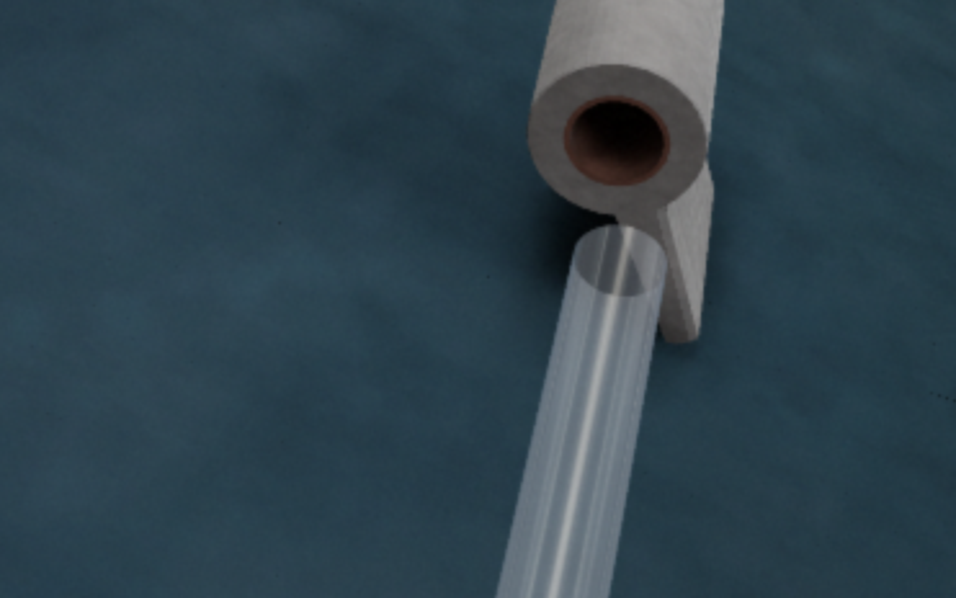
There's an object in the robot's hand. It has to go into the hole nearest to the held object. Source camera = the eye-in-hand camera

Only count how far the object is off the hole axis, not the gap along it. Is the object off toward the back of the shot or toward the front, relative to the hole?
Toward the back

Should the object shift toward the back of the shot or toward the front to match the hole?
Toward the front

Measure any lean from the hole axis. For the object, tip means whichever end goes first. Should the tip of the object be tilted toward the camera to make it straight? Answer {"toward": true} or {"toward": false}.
{"toward": false}

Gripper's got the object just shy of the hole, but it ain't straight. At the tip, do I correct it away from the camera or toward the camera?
Away

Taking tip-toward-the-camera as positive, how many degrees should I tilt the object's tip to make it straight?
-5 degrees

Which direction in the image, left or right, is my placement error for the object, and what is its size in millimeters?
Right, 2.7 mm

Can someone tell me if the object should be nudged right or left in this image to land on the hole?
It should be nudged left.

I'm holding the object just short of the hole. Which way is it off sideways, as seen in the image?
Right.

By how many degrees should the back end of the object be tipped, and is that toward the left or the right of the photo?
2°, toward the right.

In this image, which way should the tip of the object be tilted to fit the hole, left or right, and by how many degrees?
Left, 2 degrees

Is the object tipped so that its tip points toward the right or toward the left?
Its tip points toward the right.
